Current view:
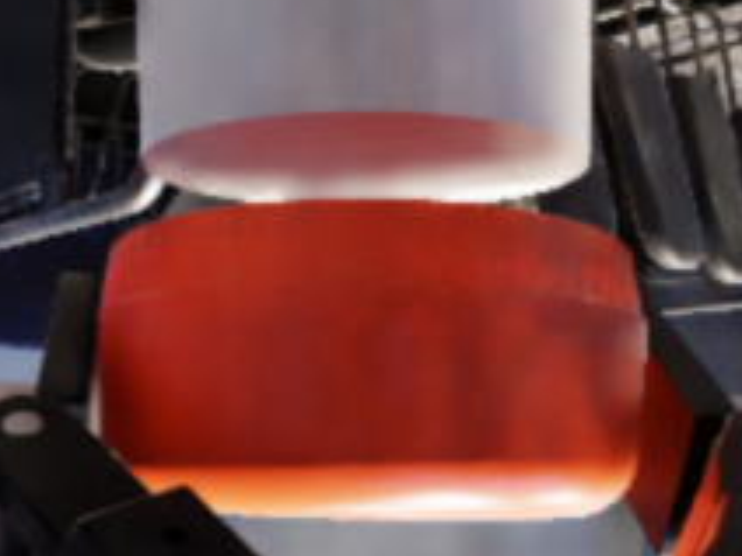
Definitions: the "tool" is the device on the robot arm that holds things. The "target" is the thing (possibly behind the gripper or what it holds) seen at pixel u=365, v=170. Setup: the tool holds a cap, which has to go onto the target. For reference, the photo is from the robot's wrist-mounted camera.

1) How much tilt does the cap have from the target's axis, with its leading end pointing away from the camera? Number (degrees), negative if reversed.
4.0
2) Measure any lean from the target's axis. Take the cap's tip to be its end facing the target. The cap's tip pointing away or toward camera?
away
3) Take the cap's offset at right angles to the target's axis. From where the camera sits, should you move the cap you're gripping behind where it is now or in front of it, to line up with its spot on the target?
Behind
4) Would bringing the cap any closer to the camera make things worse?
Yes
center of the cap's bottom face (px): (371, 263)
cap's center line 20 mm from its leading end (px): (368, 408)
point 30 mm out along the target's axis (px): (363, 373)
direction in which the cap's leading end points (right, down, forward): [0.04, -0.98, 0.21]
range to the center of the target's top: 16.7 cm
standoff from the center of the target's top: 15 mm
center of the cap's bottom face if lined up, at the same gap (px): (365, 272)
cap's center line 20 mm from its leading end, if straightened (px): (369, 408)
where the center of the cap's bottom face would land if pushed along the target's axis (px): (370, 156)
